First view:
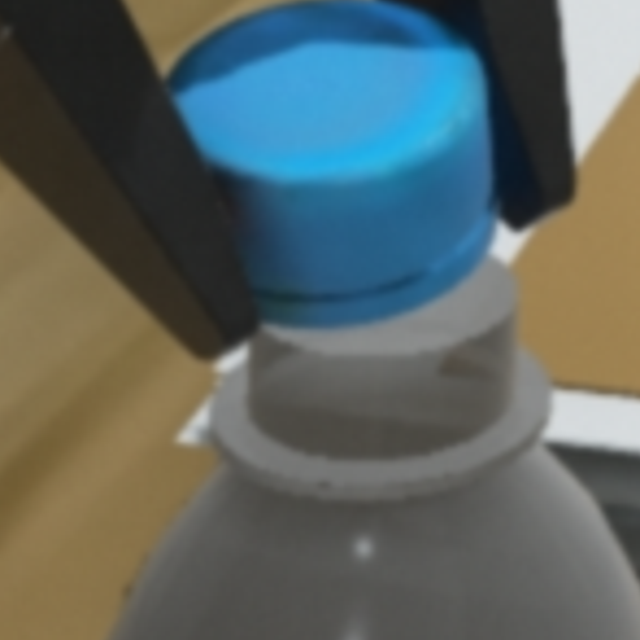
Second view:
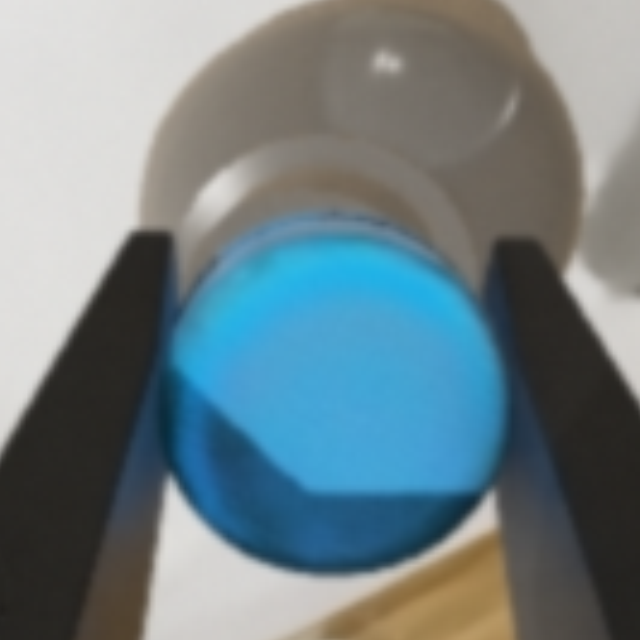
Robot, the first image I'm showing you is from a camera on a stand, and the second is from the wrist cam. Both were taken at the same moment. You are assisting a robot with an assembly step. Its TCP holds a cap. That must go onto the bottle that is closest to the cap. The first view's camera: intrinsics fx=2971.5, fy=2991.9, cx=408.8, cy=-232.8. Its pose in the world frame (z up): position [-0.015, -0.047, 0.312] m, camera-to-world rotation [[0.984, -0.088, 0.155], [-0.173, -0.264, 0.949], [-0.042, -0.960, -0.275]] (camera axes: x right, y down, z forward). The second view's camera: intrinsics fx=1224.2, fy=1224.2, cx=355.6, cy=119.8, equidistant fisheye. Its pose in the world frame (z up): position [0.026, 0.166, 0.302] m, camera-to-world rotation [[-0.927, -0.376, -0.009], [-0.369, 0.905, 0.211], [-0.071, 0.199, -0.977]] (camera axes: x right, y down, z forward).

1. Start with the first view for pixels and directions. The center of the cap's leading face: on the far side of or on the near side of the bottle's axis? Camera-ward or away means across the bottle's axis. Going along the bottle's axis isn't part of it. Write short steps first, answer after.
The first view: leading end at [332, 222], bottle at [383, 292]
The second view: leading end at [330, 372], bottle at [306, 312]
Let g be the gap along the axis, d the offset away from the first view's camera, and s the offset to the right in the first view
s ≈ -4.5 mm
In the first view it looks 6.9 mm out along the axis: 0.9 g + 0.44 d = 6.9
In the second view it looks 5.0 mm out along the axis: 0.37 g + 0.91 d - 0.2 s = 5.0
Solving: g = 6.8 mm, d = 1.7 mm
So: Far side
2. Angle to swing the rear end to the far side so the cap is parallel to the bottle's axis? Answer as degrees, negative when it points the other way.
+12
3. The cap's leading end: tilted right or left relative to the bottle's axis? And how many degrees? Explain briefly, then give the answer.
Leading end at [332, 222]
10 mm back along its center line: [323, 136]
If it were straight, that would be at [327, 125]
The difference has a component of 4.1 px left
At about 10.53 px/mm, that's 4.1 / 10.53 = 0.4 mm
Its rear end leans asin(0.4 / 10) = 2° that way, so its leading end points right
So: Right, 2°
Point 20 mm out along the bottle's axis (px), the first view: [374, 98]
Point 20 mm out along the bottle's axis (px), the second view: [281, 391]
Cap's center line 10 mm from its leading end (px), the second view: [336, 398]
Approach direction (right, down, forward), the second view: [0.07, -0.20, 0.98]
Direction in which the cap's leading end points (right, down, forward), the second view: [-0.07, -0.03, 1.00]
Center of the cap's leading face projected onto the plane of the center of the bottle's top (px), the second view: [336, 346]
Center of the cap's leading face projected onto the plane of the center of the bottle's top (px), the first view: [336, 287]
